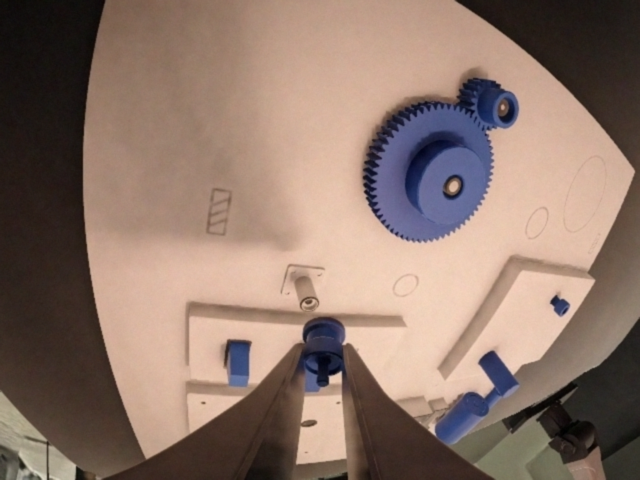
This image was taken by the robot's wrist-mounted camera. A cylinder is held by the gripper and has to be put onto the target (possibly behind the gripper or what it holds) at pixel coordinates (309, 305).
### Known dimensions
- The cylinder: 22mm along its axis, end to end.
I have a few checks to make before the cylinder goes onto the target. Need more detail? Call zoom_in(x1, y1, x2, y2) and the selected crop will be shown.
zoom_in(220, 190, 430, 400)
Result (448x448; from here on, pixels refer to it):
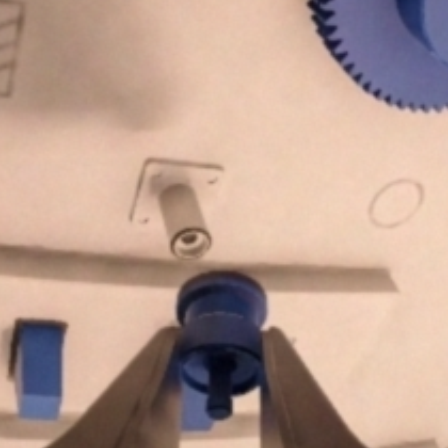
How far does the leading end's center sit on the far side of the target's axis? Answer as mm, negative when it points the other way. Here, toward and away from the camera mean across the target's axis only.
-9.5
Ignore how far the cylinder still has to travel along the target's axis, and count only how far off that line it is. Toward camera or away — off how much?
9.5 mm toward the camera.
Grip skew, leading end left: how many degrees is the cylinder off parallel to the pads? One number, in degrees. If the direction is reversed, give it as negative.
0
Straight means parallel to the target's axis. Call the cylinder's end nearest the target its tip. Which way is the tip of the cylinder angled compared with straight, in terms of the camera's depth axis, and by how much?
Away from the camera, 4°
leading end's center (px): [221, 300]
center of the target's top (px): [191, 245]
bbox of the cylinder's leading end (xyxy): [176, 268, 267, 329]
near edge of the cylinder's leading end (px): [212, 268]
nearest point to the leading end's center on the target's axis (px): [220, 338]
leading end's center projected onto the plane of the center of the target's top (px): [191, 207]
